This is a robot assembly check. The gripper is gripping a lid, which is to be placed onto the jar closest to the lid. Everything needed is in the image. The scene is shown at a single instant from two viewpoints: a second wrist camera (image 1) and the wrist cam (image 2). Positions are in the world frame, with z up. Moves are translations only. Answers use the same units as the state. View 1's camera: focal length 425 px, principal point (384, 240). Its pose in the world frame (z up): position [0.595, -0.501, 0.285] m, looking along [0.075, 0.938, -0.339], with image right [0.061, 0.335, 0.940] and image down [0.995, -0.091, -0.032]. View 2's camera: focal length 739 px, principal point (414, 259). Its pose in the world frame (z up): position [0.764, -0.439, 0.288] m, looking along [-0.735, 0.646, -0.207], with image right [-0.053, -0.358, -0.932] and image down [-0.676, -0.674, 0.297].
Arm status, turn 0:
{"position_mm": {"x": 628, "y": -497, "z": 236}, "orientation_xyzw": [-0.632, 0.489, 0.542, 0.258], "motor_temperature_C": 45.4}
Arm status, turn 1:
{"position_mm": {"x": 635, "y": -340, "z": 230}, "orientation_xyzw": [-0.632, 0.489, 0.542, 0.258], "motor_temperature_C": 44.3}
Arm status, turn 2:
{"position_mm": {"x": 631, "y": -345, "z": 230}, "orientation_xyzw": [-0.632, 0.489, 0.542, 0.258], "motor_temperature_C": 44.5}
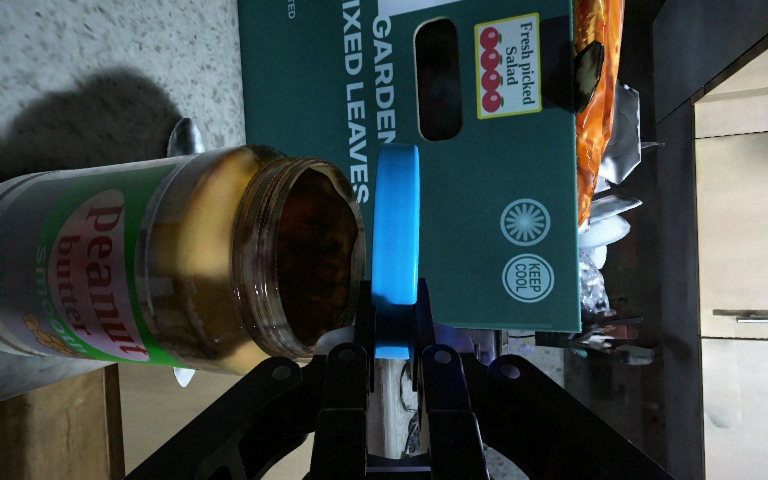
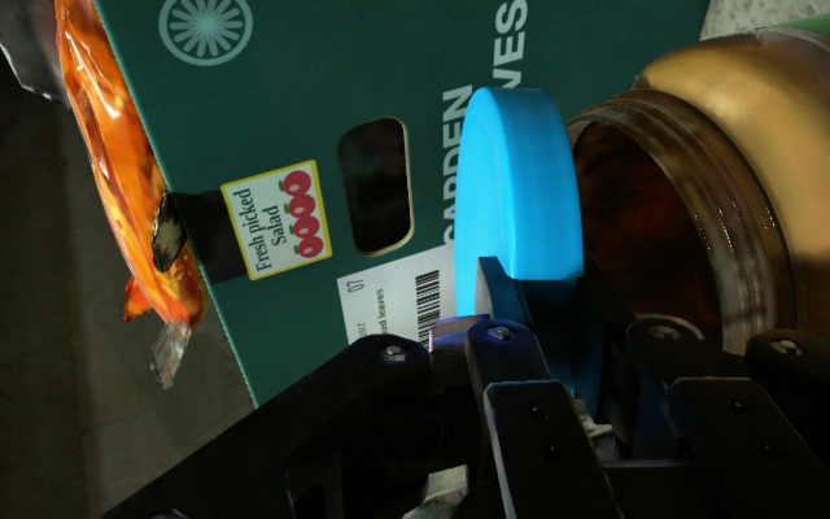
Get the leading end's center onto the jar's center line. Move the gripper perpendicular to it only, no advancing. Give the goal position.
{"x": 632, "y": -356, "z": 230}
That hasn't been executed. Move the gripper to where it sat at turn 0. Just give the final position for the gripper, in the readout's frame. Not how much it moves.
{"x": 628, "y": -497, "z": 236}
